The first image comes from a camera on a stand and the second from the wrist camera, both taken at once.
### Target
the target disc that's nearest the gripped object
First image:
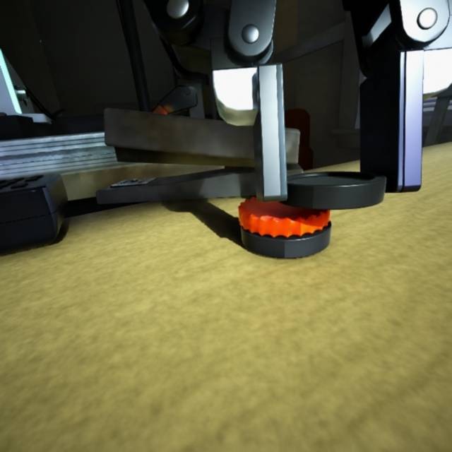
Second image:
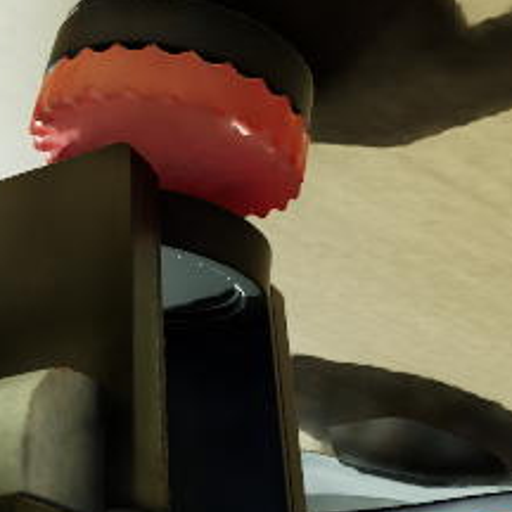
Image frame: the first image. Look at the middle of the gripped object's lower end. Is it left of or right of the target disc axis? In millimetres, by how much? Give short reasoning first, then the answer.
Leading end at [325, 197], target disc at [282, 203]
Gap along the axis ≈ 3.3 mm
Pushed straight on, it lands at [325, 207]
Its miss has a component of 42.6 px right
Scale that way ≈ 3.05 px/mm
Offset = 42.6 / 3.05 = 14.0 mm
Answer: right, 14.0 mm
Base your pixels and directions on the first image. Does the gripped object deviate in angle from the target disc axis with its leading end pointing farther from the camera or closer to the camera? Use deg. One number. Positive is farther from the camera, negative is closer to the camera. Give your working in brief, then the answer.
If it were straight, the gripped object would be seen about 74° from end-on
It's seen about 78° from end-on
Its tail end leans 78 - 74 = 4° farther from the camera, so its leading end points closer to the camera
Answer: -4
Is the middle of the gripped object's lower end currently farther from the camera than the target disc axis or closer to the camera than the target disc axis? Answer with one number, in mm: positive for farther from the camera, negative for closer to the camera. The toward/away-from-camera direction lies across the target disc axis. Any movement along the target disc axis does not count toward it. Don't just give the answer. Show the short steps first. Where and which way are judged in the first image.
The first image: leading end at [325, 197], target disc at [282, 203]
The second image: leading end at [145, 237], target disc at [162, 166]
Let g be the gap along the axis, d the offset away from the first image's camera, and s the offset to the right in the first image
s ≈ 14.0 mm
In the first image it looks 1.4 mm out along the axis: 0.96 g + 0.29 d - 0.02 s = 1.4
In the second image it looks -0.1 mm across the axis (right is positive): 0.94 d + 0.34 s = -0.1
Solving: g = 3.3 mm, d = -5.2 mm
Answer: -5.2
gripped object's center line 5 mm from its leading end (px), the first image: [326, 182]
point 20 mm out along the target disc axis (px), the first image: [282, 145]
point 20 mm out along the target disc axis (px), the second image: [122, 338]
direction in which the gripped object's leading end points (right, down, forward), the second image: [0.16, -0.84, 0.52]
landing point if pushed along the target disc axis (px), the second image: [150, 213]
